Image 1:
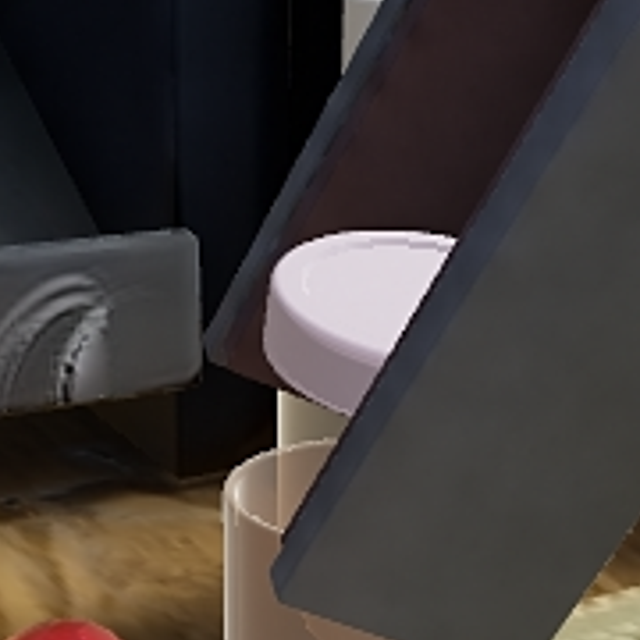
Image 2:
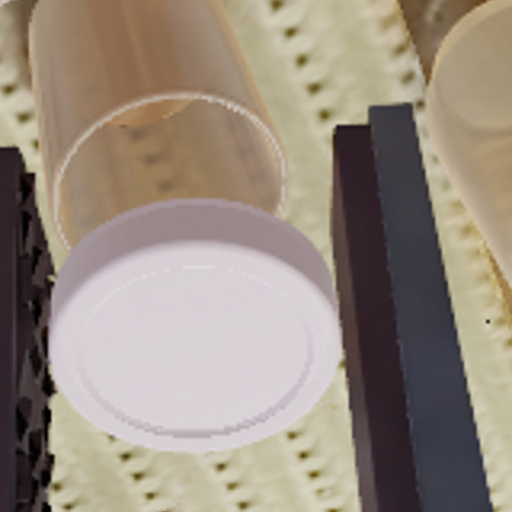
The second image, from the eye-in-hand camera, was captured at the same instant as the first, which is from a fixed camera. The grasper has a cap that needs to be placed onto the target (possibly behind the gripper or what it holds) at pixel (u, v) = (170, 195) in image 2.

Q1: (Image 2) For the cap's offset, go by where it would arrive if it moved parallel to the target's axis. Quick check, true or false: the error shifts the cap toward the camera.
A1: False
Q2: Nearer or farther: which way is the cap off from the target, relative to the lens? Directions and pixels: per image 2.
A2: Farther
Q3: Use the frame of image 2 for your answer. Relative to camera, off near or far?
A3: Far
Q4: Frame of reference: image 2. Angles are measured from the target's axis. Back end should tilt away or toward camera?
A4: toward
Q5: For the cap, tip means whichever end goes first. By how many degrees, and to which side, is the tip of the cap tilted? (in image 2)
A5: 10° to the right
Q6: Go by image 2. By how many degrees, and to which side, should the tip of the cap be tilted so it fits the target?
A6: 10° to the left
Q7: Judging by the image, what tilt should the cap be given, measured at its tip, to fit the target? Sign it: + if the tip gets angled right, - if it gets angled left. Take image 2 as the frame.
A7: -10°
